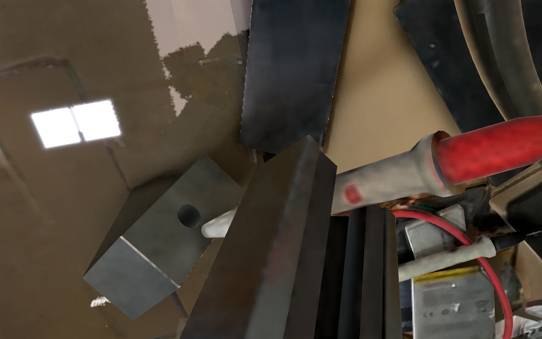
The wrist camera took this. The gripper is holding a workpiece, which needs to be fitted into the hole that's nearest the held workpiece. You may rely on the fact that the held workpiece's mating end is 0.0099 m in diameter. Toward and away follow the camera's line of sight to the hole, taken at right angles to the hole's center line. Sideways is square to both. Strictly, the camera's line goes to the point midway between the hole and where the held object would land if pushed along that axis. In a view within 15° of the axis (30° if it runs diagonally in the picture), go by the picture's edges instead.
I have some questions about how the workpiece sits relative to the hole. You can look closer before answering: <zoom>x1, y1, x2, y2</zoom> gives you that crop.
<zoom>140, 160, 250, 270</zoom>
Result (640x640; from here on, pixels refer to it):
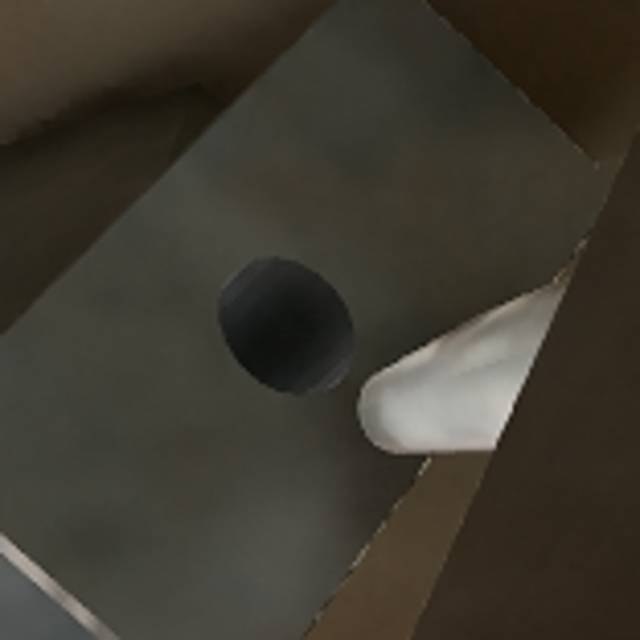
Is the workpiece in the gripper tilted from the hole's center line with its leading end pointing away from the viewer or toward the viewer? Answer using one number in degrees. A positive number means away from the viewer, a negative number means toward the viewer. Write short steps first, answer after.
Leading end at x=395, y=410
10 mm back along its center line: x=466, y=390
If it were straight, that would be at x=469, y=349
The difference has a component of 25.3 px toward the viewer
At about 10.95 px/mm, that's 25.3 / 10.95 = 2.3 mm
Its back end leans asin(2.3 / 10) = 13° that way, so its leading end points away from the viewer
Answer: 13
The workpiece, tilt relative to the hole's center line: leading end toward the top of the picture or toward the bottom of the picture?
up
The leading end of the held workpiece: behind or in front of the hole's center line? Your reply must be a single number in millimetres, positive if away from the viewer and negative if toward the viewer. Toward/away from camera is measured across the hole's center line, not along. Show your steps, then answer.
Leading end at x=395, y=410, hole at x=288, y=325
Gap along the axis ≈ 2.2 mm
Pushed straight in, it lands at x=380, y=423
Its miss has a component of 5.2 px away from the viewer
Scale that way ≈ 10.93 px/mm
Offset = 5.2 / 10.93 = 0.5 mm
Answer: 0.5
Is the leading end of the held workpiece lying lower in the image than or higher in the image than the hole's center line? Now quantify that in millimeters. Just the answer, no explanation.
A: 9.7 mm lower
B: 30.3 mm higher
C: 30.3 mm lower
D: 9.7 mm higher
A
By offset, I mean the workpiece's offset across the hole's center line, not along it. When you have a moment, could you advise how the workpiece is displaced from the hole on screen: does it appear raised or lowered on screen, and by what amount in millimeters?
Lowered, 9.7 mm
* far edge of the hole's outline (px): x=333, y=287
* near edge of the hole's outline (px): x=239, y=364
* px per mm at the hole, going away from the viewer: 11.0
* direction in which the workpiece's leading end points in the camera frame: [-0.61, 0.26, 0.75]
